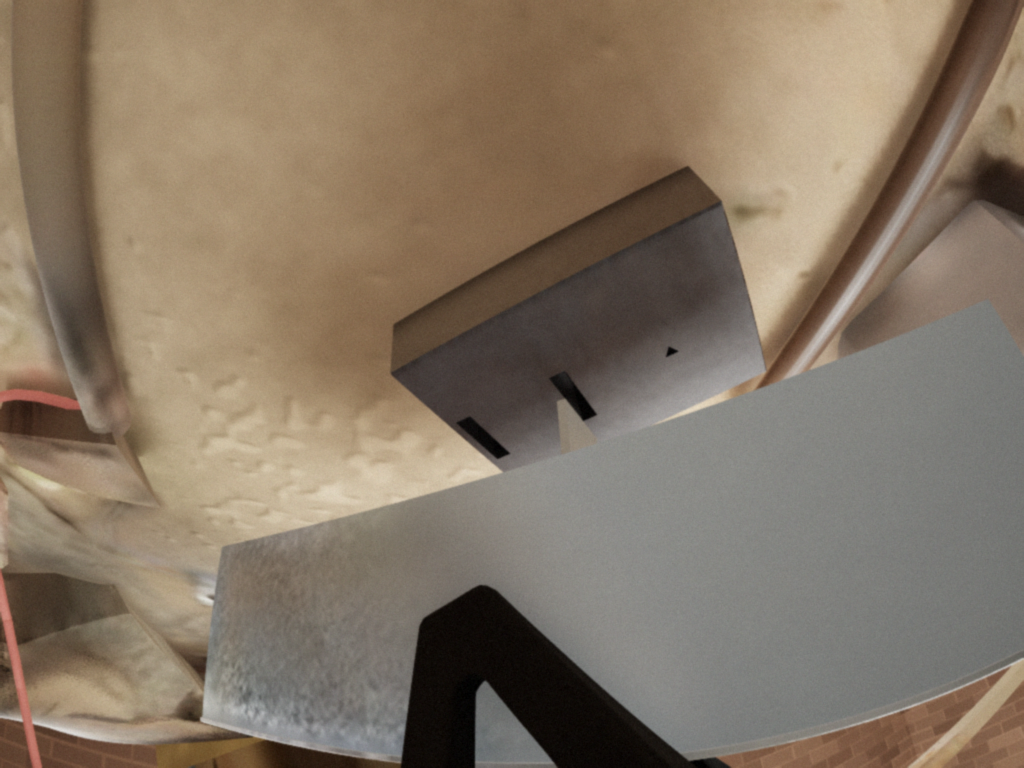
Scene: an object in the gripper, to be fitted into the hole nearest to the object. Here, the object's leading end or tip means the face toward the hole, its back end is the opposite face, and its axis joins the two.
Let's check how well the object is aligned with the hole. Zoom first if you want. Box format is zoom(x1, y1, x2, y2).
zoom(340, 240, 840, 740)
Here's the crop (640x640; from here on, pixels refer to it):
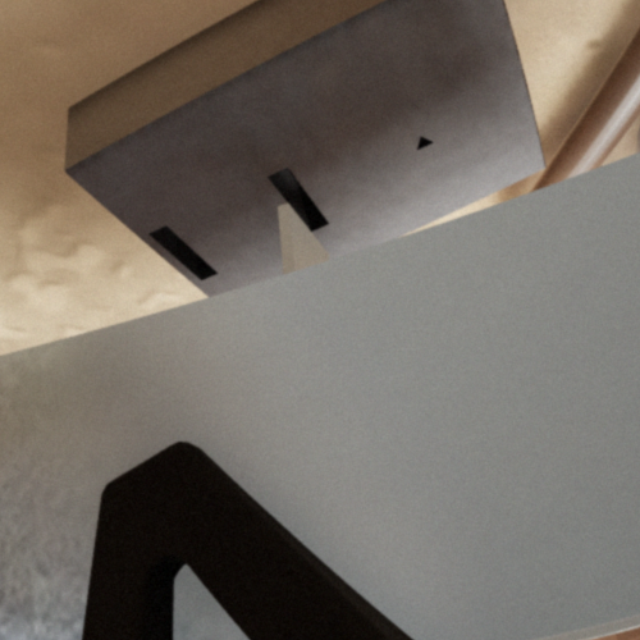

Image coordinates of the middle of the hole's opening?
[300, 201]

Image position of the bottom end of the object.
[304, 230]

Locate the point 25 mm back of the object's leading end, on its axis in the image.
[315, 326]

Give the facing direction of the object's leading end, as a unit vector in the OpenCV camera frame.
[-0.03, -0.78, 0.62]

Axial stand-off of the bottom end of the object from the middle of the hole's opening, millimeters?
16 mm

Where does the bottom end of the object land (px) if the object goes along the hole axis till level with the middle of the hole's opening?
[291, 180]

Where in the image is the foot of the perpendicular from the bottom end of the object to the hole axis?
[313, 250]

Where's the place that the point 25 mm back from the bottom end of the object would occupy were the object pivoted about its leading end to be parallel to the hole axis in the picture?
[327, 320]

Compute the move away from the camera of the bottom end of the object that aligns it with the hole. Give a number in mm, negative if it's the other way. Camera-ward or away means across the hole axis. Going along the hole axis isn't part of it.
9

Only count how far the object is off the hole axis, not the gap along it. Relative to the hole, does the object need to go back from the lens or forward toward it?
Back from the lens, 9 mm.

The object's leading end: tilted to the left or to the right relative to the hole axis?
Right

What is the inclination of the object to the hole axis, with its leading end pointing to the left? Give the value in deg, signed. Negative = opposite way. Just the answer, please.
-6

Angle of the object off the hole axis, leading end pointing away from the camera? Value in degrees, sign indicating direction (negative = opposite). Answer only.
-3

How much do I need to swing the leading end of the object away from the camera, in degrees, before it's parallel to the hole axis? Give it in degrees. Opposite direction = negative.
3

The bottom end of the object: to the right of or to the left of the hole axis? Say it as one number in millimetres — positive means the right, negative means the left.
-1
